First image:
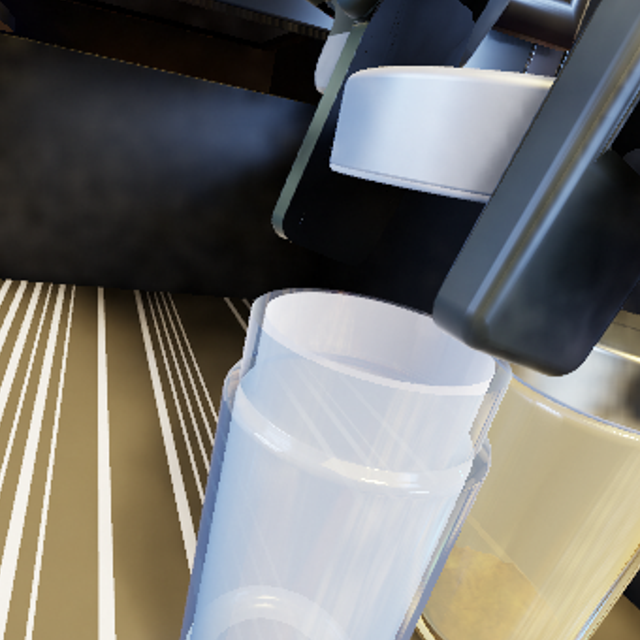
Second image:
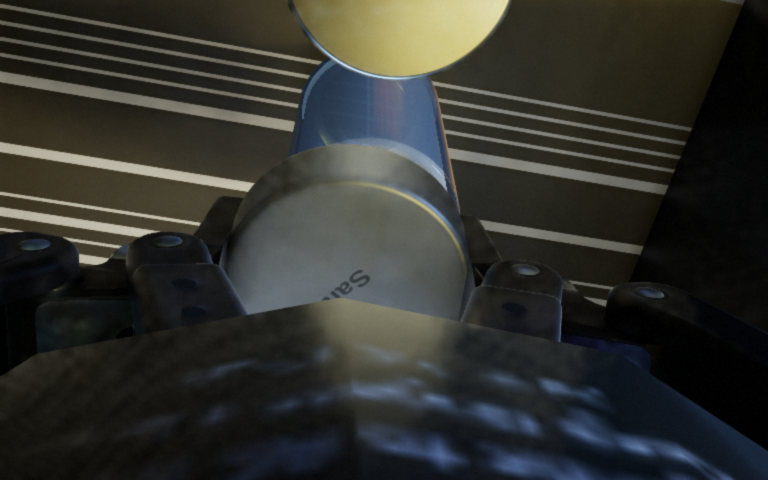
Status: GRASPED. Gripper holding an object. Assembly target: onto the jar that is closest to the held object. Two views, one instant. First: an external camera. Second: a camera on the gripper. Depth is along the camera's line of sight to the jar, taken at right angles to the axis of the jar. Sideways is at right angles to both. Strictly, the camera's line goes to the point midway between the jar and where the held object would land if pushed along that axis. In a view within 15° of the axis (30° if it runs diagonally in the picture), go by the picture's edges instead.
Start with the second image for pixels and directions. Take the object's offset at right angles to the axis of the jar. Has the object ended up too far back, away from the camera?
No
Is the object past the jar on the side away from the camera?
No
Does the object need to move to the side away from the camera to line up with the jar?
Yes
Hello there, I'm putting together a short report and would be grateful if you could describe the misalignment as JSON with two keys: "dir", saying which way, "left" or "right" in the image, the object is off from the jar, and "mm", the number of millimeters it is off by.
{"dir": "left", "mm": 4.0}
